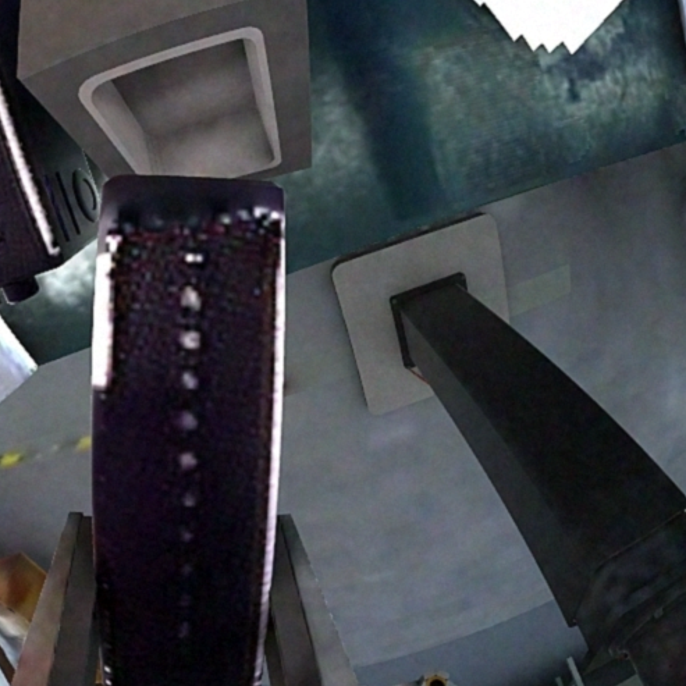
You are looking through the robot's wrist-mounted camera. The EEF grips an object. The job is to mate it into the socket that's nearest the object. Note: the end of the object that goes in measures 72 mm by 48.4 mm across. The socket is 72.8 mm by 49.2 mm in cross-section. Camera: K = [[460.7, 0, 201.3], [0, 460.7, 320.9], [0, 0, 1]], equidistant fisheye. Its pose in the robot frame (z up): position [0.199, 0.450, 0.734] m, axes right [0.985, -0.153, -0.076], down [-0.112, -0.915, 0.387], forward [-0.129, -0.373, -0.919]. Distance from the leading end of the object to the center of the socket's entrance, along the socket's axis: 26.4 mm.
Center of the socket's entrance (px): (196, 129)
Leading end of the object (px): (188, 213)
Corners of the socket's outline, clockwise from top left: (82, 90), (253, 34), (275, 162), (159, 195)
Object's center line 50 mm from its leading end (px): (183, 367)
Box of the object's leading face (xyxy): [101, 172, 284, 241]
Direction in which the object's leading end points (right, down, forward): [0.03, -1.00, 0.06]
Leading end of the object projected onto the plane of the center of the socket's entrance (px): (173, 148)
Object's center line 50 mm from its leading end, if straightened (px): (220, 363)
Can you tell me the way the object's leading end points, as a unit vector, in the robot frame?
[0.13, 0.89, -0.44]
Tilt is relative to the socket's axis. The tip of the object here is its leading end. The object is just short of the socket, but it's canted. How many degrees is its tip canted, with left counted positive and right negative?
-13.8°
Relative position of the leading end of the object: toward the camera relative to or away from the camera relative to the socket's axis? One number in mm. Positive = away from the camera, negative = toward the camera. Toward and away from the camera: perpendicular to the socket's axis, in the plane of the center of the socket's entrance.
8.2
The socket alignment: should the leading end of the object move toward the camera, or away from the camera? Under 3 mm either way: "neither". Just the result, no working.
Toward
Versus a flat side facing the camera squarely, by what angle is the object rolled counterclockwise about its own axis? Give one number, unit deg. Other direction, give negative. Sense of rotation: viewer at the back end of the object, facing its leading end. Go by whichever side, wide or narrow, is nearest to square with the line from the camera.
-1.8
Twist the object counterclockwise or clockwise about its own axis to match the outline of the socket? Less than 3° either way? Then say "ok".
Counterclockwise
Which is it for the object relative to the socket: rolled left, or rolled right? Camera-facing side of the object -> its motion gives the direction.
Right
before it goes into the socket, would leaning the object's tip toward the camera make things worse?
yes
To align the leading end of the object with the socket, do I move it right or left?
Right
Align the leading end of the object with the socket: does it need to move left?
No
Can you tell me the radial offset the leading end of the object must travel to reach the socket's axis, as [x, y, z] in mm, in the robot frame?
[9.4, 5.2, 5.8]
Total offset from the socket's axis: 12.2 mm
